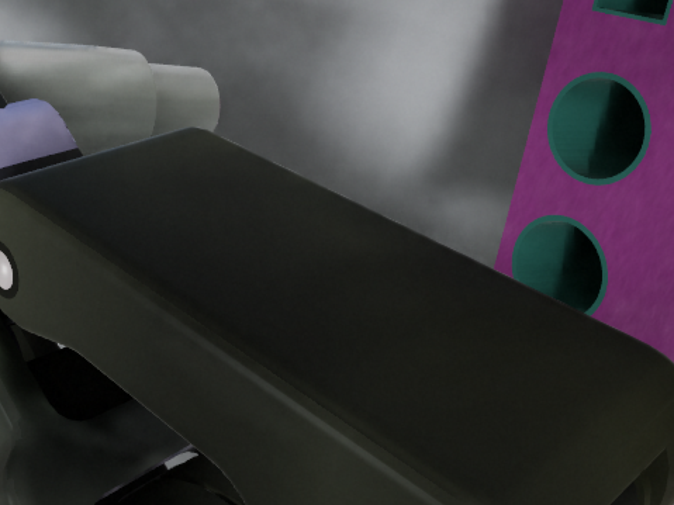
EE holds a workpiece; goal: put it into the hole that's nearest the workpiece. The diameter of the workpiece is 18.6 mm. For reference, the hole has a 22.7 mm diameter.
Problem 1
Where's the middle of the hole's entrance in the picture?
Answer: (596, 128)
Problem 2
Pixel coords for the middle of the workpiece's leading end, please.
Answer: (200, 106)
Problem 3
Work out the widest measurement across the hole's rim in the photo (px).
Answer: 101 px
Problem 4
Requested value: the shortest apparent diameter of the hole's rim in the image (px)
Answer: 92 px
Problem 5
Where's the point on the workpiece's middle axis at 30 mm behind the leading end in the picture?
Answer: (40, 102)
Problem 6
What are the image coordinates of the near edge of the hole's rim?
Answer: (645, 130)
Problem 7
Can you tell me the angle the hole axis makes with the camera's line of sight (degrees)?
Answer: 35°
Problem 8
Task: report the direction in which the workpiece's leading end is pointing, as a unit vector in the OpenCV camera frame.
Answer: [0.88, 0.01, 0.48]
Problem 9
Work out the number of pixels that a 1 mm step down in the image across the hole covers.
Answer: 4.5
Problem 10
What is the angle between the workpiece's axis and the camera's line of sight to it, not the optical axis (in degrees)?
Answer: 56°
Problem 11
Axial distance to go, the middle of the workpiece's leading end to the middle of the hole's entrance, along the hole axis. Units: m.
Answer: 0.1073 m
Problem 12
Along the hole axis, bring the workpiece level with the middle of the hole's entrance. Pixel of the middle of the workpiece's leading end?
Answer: (596, 118)
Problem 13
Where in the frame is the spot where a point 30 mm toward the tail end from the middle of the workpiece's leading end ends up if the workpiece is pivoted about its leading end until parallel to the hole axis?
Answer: (41, 101)
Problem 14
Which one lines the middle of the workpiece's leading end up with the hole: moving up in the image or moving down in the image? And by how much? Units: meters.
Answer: Down, 0.0022 m
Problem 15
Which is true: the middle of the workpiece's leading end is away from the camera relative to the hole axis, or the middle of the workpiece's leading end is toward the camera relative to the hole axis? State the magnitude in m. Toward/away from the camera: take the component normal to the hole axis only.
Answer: Away, 0.0001 m
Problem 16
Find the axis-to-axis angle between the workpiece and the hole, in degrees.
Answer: 1°
